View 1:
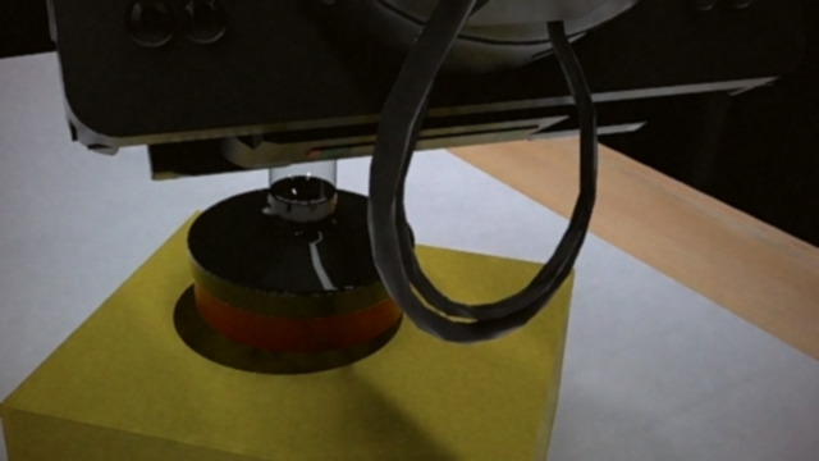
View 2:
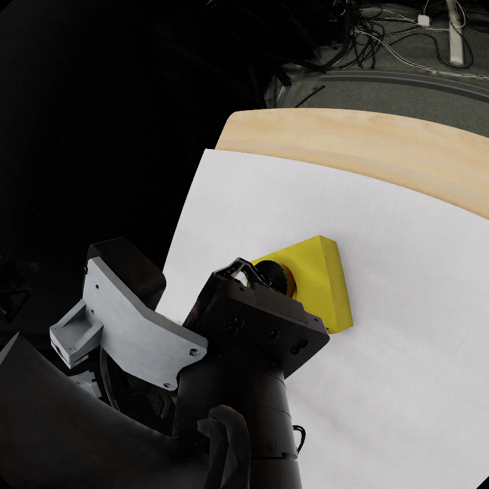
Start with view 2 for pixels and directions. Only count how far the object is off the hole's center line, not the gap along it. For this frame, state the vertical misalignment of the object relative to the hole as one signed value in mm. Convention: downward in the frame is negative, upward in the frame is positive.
+6 mm
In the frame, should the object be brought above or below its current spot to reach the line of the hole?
Below
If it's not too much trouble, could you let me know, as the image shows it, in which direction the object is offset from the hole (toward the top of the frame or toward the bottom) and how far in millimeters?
Toward the top of the frame, 6 mm
